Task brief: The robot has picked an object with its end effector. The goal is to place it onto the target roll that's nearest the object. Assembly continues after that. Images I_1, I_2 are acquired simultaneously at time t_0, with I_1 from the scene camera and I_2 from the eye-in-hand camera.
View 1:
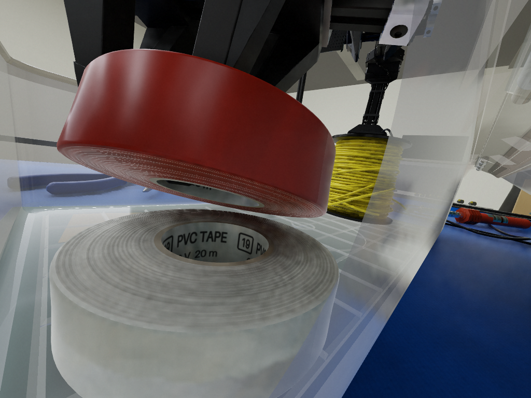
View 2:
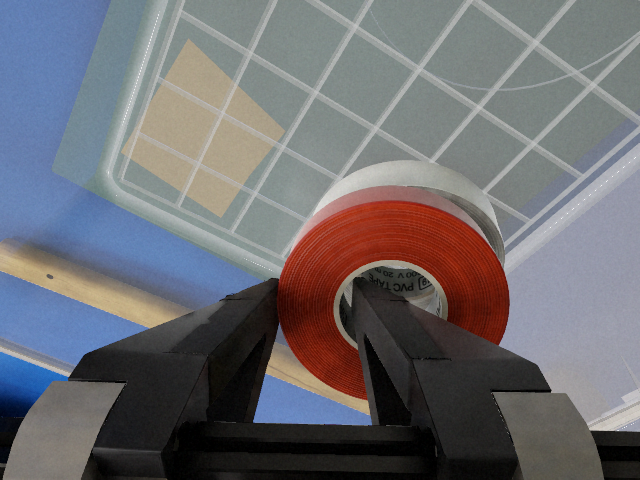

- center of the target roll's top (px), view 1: (218, 237)
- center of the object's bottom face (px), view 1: (210, 195)
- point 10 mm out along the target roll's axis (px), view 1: (221, 206)
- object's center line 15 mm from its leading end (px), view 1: (221, 152)
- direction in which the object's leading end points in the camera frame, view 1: [-0.19, 0.97, -0.15]
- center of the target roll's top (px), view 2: (402, 268)
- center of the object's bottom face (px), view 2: (388, 285)
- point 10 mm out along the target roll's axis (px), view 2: (403, 287)
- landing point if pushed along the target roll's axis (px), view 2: (387, 261)
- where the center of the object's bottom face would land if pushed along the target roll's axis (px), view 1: (206, 231)
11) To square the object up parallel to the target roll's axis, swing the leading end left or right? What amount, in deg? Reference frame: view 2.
right, 1 degree
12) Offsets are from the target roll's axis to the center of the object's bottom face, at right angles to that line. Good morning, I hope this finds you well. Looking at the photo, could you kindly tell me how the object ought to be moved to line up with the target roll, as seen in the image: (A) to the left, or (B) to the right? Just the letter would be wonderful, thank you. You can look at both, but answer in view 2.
B
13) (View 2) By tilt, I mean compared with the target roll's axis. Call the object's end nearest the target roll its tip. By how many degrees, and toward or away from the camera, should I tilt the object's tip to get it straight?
18 degrees, toward the camera.
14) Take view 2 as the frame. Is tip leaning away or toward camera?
away
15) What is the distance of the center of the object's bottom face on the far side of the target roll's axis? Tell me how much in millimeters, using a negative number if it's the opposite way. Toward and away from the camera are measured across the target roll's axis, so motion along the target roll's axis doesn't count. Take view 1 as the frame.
+5
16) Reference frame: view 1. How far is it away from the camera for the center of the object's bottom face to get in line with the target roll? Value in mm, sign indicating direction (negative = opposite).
-5
